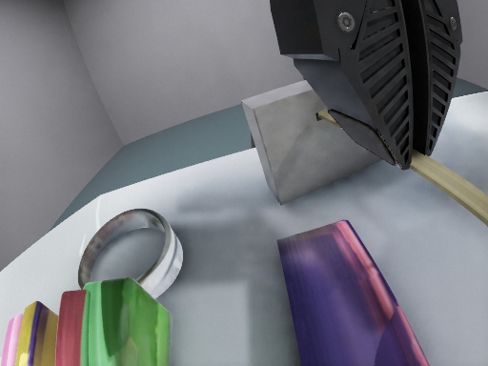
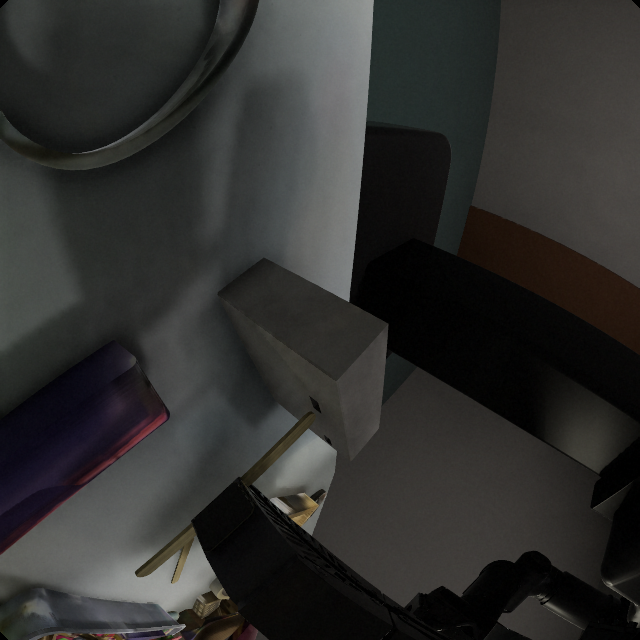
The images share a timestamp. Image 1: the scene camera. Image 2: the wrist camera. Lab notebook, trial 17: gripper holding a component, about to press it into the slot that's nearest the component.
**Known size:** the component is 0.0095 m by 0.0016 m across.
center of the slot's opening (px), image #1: (325, 114)
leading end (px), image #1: (322, 111)
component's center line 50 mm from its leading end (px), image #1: (385, 142)
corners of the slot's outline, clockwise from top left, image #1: (315, 113), (333, 107), (334, 115), (317, 121)
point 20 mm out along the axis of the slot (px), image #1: (345, 123)
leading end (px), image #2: (314, 413)
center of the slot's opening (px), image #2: (315, 405)
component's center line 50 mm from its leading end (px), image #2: (230, 496)
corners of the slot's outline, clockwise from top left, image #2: (309, 395), (317, 402), (321, 414), (313, 407)
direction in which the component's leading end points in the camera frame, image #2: [0.67, -0.62, 0.41]
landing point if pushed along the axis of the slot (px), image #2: (321, 406)
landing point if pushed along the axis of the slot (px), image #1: (318, 109)
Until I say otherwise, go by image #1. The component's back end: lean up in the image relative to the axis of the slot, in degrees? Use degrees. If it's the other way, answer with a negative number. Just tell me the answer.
0
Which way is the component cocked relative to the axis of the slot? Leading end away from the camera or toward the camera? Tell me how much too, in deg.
toward, 1°
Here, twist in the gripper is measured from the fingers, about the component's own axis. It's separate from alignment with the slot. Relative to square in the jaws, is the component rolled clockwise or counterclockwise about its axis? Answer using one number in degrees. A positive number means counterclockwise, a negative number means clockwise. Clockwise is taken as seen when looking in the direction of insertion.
+1
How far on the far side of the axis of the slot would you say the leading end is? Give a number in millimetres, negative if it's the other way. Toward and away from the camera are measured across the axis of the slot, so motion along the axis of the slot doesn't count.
-5.7
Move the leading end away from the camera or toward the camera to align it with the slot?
away
